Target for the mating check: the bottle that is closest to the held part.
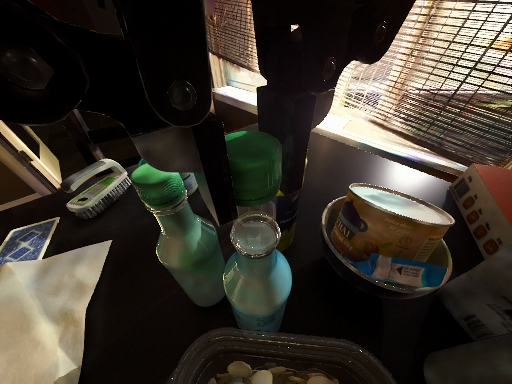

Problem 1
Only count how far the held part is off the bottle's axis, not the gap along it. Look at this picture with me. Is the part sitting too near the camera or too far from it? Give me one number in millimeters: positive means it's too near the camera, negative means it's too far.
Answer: -1.9 mm
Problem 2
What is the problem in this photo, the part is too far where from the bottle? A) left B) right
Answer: A
